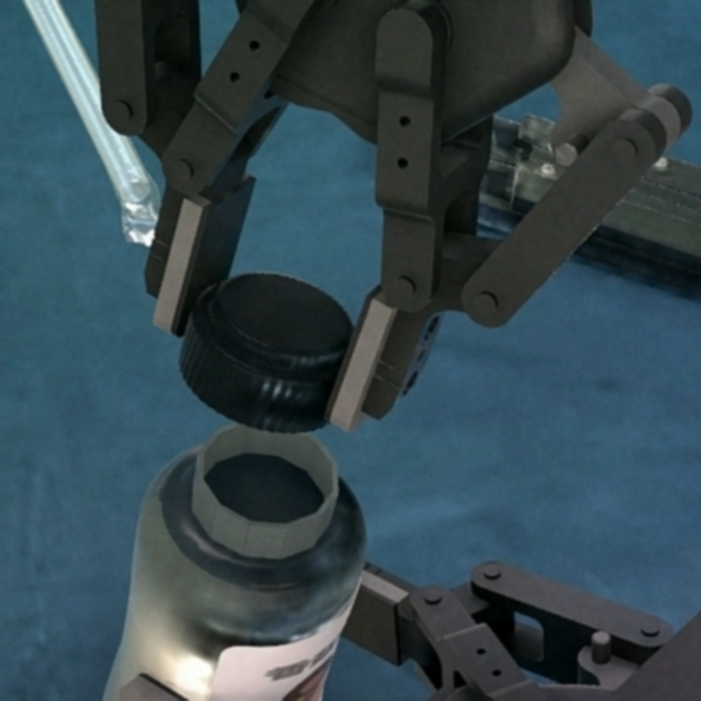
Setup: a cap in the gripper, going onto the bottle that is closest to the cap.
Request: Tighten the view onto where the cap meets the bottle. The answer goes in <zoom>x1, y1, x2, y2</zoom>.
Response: <zoom>50, 240, 390, 580</zoom>
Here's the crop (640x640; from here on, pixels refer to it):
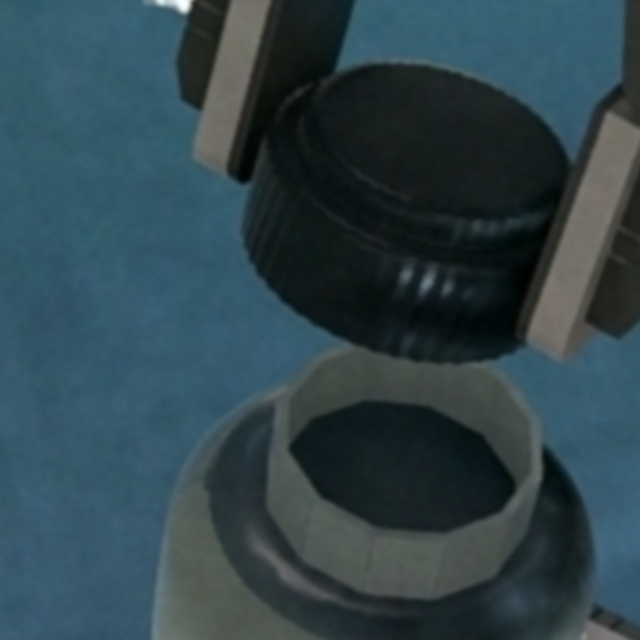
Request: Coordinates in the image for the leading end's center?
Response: (400, 261)
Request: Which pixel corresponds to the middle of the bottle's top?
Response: (409, 435)
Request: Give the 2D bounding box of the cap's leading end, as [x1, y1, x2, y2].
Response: [238, 163, 559, 367]
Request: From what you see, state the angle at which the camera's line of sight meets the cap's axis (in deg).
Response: 55.2°
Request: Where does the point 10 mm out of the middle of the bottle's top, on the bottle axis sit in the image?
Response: (421, 385)
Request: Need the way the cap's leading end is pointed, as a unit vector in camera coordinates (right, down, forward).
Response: [-0.27, 0.79, 0.55]
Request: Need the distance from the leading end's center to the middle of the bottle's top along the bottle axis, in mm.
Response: 27 mm
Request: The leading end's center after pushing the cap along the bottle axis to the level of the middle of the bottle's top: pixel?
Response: (369, 402)
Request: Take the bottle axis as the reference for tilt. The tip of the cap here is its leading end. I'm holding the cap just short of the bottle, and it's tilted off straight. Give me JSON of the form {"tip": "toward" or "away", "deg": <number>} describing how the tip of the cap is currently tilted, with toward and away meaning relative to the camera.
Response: {"tip": "toward", "deg": 11.2}
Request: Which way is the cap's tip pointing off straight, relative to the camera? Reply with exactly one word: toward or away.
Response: toward
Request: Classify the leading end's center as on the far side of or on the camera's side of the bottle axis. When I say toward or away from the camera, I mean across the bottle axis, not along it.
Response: far side
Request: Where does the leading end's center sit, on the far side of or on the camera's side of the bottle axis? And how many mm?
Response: far side, 4 mm
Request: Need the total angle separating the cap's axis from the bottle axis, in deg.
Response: 12.0°
